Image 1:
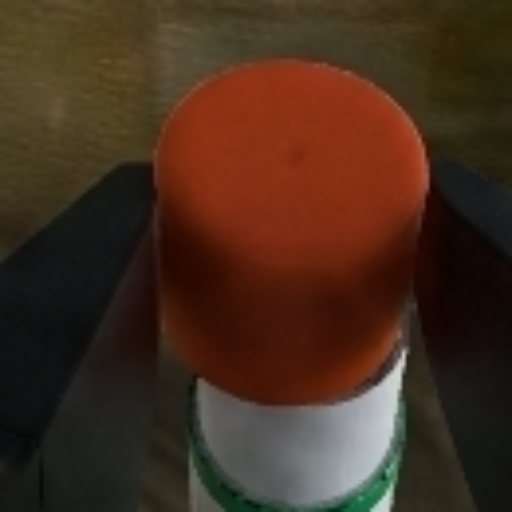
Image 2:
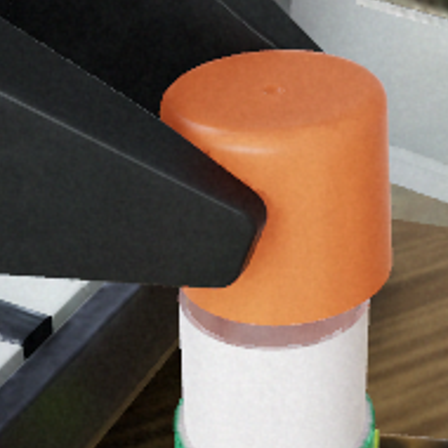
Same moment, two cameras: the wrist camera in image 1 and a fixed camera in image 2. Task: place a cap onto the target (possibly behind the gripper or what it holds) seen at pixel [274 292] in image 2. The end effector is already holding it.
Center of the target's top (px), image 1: (303, 309)
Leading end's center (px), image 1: (281, 292)
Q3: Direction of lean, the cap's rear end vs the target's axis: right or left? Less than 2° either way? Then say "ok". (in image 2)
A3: Left
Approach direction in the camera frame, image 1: [-0.01, 0.78, 0.62]
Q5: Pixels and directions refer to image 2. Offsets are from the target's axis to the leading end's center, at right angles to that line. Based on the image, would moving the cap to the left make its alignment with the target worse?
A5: No
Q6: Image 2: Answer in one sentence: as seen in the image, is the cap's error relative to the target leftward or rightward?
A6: Its error is rightward.
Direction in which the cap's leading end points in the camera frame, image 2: [0.02, 0.88, 0.48]
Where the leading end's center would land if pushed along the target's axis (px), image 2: (285, 282)
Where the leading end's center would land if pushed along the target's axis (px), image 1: (280, 307)
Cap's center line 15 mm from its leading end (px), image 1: (287, 206)
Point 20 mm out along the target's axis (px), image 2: (273, 145)
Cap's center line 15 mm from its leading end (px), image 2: (277, 154)
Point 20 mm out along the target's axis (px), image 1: (312, 184)
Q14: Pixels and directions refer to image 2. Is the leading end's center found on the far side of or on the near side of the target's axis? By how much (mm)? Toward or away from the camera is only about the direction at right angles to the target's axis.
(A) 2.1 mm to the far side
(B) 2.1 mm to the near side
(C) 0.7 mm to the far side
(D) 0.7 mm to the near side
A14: A
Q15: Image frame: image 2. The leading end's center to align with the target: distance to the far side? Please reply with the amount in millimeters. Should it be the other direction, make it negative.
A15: -2.1
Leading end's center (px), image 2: (285, 264)
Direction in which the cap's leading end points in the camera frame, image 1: [-0.02, 0.75, 0.67]
